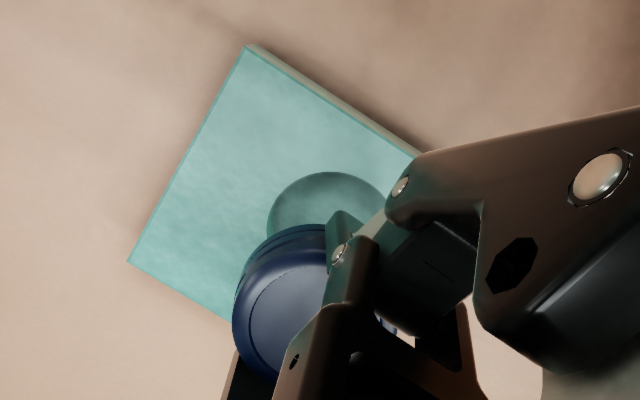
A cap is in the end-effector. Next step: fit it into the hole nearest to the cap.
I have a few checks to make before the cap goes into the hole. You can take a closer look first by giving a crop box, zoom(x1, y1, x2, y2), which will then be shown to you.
zoom(140, 50, 490, 400)
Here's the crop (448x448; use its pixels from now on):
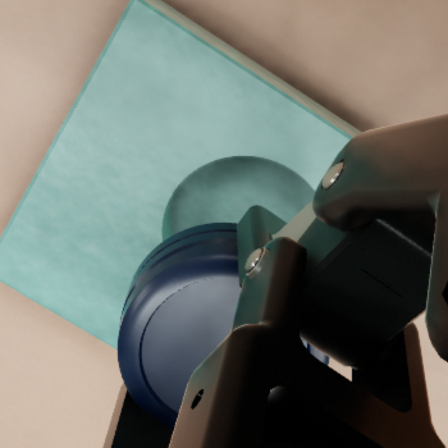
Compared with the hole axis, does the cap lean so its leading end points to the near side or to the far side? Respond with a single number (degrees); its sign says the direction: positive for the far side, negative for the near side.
4
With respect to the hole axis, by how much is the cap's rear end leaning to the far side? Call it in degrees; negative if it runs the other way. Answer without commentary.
-4
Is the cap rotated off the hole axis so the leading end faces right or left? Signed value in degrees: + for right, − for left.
-7
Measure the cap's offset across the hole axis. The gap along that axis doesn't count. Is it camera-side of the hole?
No.
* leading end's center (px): (221, 311)
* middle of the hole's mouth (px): (244, 236)
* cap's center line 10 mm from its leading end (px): (223, 332)
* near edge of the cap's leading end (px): (238, 222)
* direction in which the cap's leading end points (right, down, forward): [-0.05, -0.29, 0.96]
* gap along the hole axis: 30 mm
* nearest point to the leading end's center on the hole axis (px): (235, 286)
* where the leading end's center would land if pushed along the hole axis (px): (232, 258)
